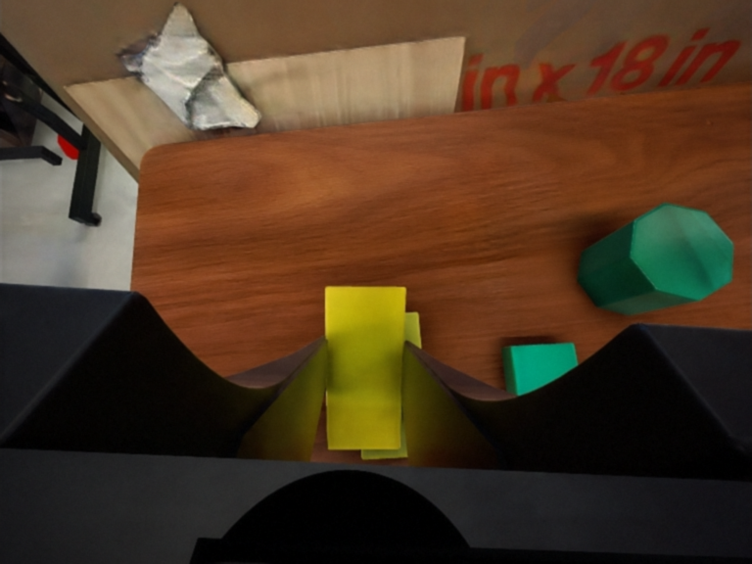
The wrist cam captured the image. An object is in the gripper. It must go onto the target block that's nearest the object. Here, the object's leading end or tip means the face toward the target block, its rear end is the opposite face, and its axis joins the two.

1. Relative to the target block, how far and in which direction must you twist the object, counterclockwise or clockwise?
Twist it 3° counterclockwise.
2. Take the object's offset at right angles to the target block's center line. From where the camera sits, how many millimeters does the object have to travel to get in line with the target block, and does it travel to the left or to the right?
11 mm, to the right
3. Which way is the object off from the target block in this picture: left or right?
left
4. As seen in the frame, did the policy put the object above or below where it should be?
Above
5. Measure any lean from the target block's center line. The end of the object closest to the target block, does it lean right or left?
It leans left.
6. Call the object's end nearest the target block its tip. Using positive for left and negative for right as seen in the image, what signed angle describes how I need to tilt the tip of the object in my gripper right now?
-4°
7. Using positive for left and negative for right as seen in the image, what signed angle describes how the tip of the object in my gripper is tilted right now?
4°
